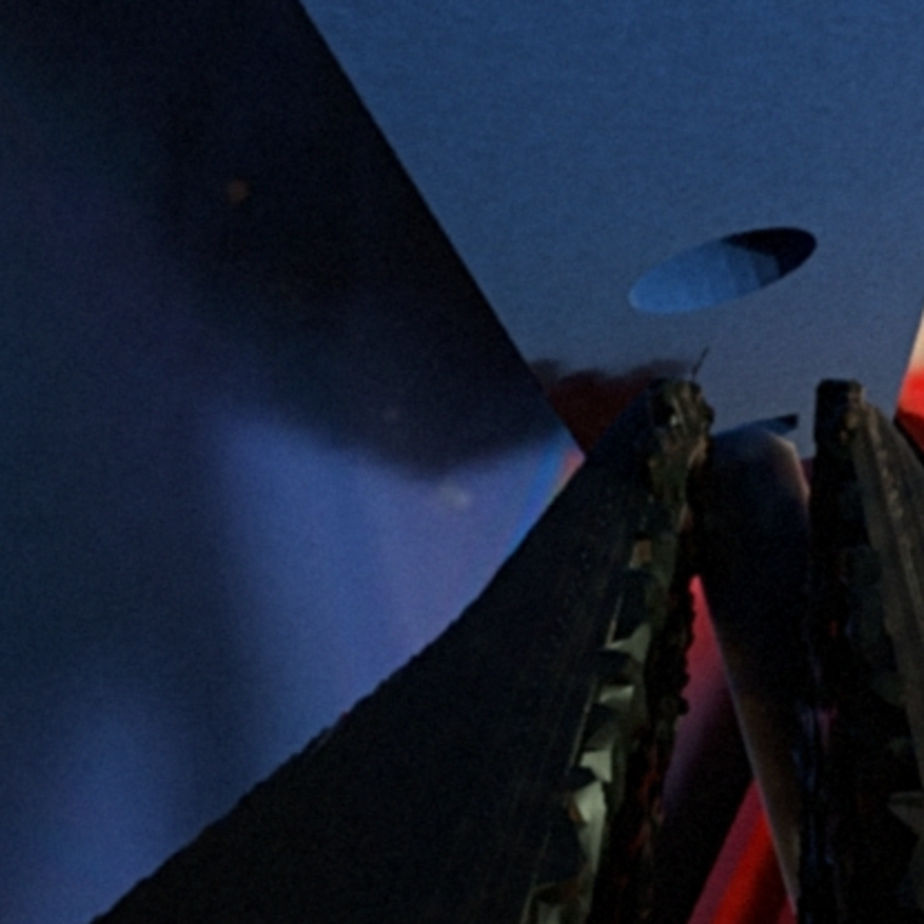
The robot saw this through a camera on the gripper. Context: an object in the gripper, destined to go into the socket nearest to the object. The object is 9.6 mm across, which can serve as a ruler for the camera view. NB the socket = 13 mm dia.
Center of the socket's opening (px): (723, 271)
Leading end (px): (723, 433)
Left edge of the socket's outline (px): (629, 302)
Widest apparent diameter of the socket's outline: 197 px
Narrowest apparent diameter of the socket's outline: 63 px
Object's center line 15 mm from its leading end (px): (782, 633)
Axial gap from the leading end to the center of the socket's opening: 6 mm
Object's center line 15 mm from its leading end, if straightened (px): (785, 637)

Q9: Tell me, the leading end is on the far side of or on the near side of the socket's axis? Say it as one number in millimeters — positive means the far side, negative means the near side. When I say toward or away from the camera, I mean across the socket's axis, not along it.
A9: 17

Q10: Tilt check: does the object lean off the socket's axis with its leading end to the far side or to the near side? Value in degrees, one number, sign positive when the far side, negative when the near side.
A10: -17
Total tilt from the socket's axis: 17°
